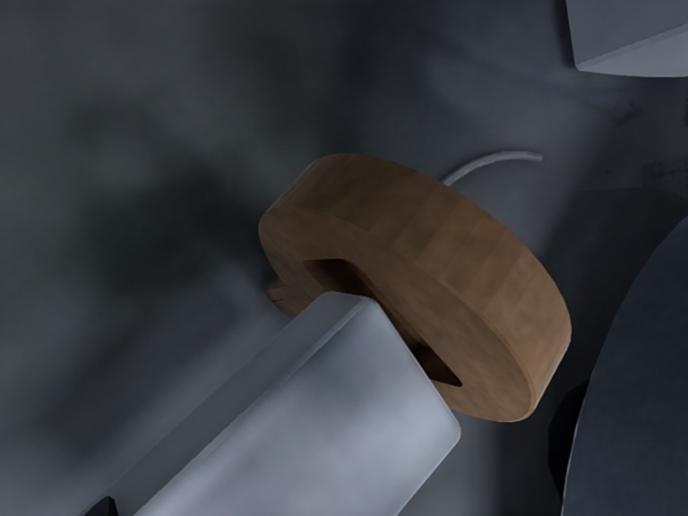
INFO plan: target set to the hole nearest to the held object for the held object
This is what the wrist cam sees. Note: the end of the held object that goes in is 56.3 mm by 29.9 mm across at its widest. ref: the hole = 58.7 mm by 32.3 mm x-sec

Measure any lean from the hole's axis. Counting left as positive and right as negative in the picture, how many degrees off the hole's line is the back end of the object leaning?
9°
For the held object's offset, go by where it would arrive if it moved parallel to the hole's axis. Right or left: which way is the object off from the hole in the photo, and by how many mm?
Right, 9.9 mm
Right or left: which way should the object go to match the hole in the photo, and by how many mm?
Left, 9.9 mm
